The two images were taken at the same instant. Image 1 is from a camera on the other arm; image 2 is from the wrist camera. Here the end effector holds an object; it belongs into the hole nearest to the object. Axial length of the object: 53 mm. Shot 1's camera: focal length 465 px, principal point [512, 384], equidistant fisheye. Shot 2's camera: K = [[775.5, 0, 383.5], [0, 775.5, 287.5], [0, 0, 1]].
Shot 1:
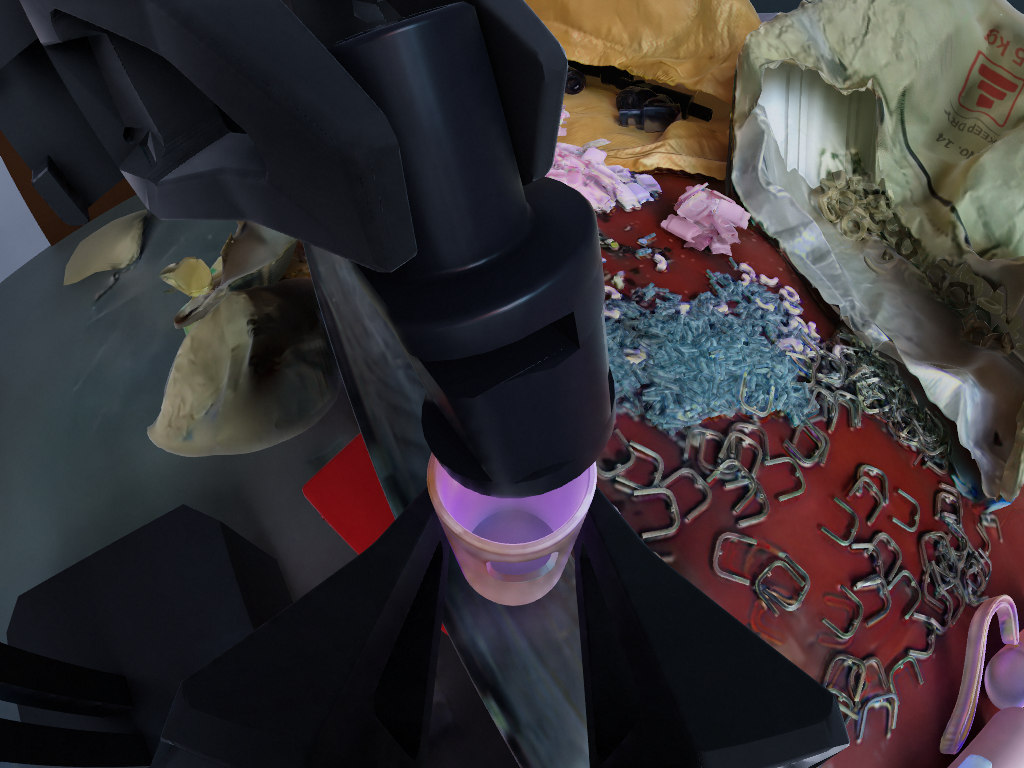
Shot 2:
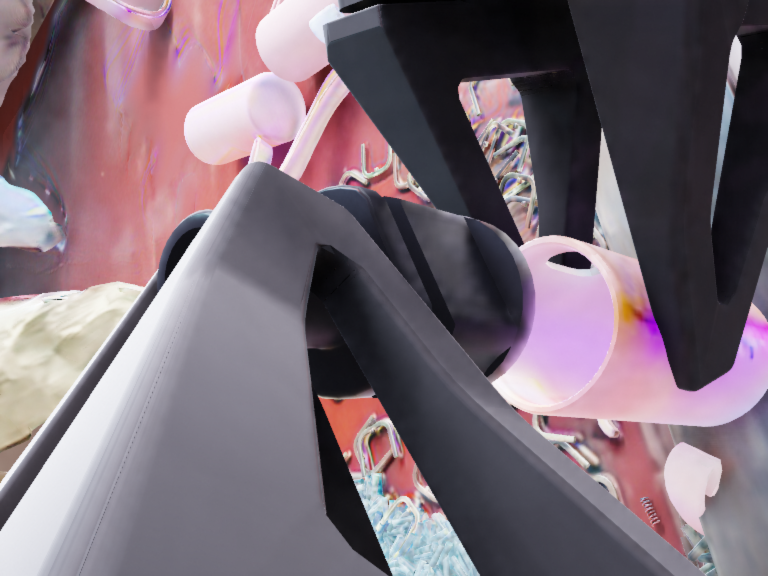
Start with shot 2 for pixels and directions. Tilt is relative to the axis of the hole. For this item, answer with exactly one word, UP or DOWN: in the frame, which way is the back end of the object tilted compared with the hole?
DOWN

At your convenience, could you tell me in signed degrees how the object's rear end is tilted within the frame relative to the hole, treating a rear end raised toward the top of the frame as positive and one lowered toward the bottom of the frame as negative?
-3°

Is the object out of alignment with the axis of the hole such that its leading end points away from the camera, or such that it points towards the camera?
away

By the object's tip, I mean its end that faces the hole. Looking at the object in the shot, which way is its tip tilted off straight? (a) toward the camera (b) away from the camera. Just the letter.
b

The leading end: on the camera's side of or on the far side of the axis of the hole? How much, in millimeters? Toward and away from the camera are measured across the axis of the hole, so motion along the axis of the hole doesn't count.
far side, 2 mm

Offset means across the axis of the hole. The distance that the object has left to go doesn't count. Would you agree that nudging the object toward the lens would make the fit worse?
No
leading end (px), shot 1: [522, 416]
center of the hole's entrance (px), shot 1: [512, 469]
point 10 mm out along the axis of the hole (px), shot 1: [511, 442]
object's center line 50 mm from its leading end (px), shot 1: [395, 53]
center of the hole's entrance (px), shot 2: [541, 323]
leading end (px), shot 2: [459, 304]
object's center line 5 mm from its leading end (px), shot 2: [442, 302]
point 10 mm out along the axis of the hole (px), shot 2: [503, 316]
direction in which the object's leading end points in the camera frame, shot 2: [0.60, 0.07, 0.79]
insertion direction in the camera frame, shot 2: [0.75, 0.15, 0.64]
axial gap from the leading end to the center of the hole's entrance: 19 mm
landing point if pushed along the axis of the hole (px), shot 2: [534, 319]
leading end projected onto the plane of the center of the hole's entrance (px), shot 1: [520, 472]

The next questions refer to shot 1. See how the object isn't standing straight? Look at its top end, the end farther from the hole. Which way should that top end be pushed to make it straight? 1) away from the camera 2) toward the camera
2

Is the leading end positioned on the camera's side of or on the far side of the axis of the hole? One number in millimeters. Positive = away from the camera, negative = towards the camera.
-1
